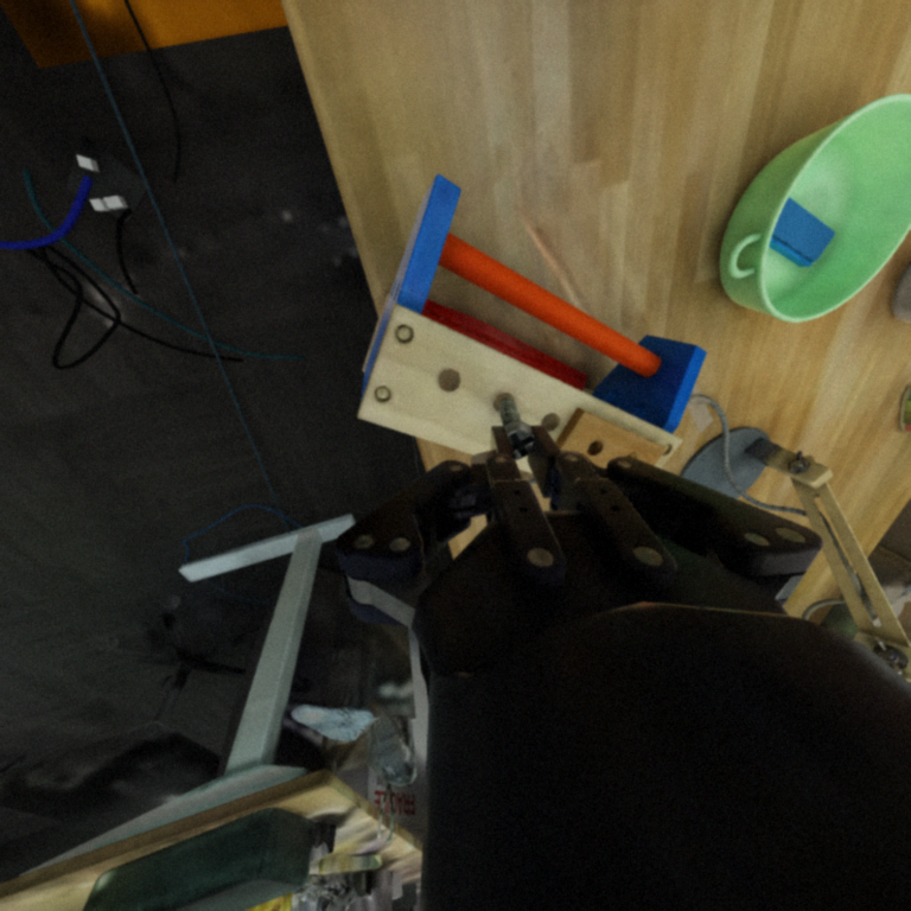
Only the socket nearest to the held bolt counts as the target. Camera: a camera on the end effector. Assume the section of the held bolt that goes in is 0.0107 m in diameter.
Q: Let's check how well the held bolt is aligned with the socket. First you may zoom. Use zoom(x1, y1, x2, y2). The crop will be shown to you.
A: zoom(450, 350, 570, 470)
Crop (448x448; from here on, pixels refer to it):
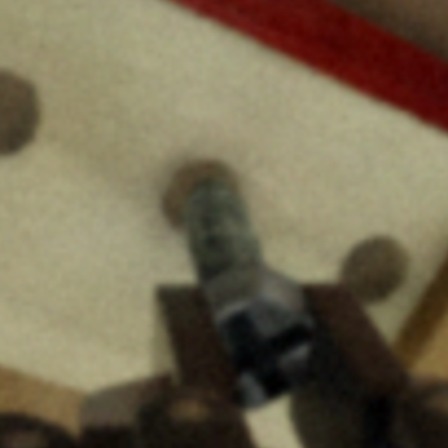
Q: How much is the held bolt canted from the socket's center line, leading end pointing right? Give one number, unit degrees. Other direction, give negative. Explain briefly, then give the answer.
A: Leading end at [208, 195]
50 mm back along its center line: [255, 350]
If it were straight, that would be at [331, 319]
The difference has a component of 69.0 px left
At about 6.75 px/mm, that's 69.0 / 6.75 = 10.2 mm
Its rear end leans asin(10.2 / 50) = 12° that way, so its leading end points right
Answer: 12
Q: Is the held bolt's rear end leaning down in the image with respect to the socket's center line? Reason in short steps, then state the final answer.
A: Leading end at [208, 195]
50 mm back along its center line: [255, 350]
If it were straight, that would be at [331, 319]
The difference has a component of 28.4 px down in the image
At about 6.53 px/mm, that's 28.4 / 6.53 = 4.3 mm
Its rear end leans asin(4.3 / 50) = 5° that way, so its leading end points up in the image
Answer: Yes
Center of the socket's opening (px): [202, 198]
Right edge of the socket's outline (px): [239, 195]
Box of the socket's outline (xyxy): [165, 160, 238, 235]
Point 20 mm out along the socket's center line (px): [243, 240]
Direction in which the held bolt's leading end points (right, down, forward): [0.00, -0.57, 0.82]
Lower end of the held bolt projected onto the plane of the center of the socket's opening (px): [199, 186]
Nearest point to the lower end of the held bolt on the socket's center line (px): [211, 207]
